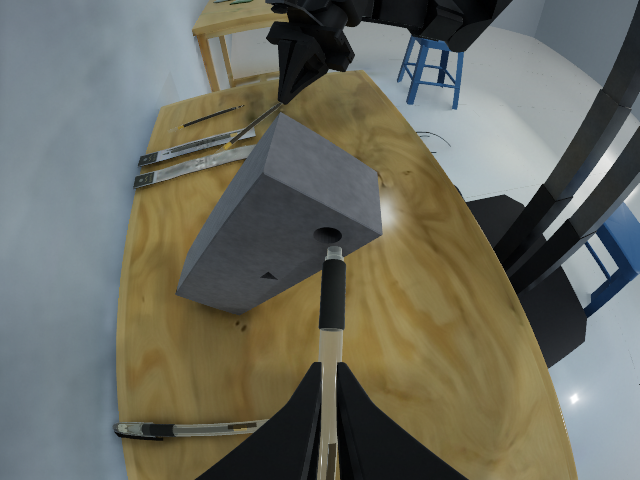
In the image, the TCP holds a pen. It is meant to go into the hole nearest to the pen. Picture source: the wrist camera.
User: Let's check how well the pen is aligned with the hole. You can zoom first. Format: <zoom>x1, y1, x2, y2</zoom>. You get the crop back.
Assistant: <zoom>300, 200, 430, 330</zoom>
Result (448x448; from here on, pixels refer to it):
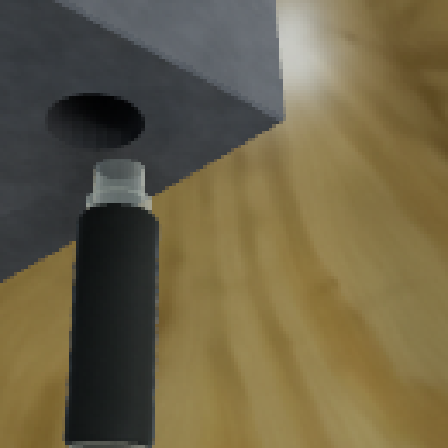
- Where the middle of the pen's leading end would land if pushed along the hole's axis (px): (120, 158)
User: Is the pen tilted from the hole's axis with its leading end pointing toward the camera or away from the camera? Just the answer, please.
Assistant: Toward
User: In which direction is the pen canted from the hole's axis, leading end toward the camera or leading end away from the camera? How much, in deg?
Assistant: Toward, 7°
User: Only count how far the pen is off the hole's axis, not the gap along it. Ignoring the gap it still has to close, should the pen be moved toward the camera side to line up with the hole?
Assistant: Yes
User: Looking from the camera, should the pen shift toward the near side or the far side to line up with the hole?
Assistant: Near side
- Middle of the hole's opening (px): (94, 123)
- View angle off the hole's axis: 56°
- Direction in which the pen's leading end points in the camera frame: [0.05, -0.90, 0.44]
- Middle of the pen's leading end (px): (119, 169)
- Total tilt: 7°
